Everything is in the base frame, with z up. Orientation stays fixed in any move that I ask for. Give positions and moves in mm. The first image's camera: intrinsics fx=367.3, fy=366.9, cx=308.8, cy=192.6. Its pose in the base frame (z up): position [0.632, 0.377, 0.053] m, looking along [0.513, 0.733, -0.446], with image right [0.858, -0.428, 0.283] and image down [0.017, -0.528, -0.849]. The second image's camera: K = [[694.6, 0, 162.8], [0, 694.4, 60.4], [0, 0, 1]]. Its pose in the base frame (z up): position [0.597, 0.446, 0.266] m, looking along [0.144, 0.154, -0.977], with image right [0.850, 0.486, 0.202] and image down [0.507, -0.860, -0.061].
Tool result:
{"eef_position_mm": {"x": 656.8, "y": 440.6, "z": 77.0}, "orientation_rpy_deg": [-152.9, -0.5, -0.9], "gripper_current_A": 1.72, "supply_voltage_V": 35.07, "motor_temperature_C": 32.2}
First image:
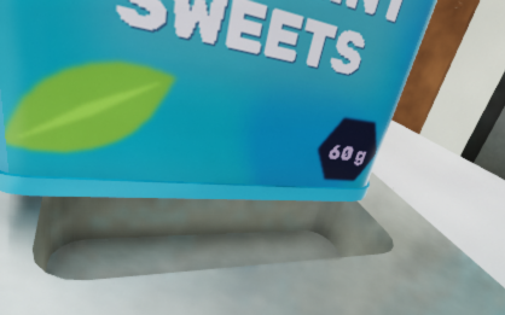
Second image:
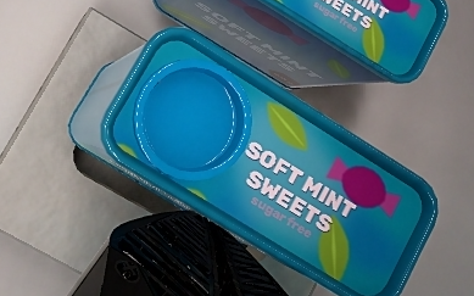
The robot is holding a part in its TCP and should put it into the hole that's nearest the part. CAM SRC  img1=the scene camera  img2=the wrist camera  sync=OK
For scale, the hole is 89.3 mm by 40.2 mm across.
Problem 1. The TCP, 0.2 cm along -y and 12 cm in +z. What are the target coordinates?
{"x": 656.8, "y": 438.6, "z": 197.0}
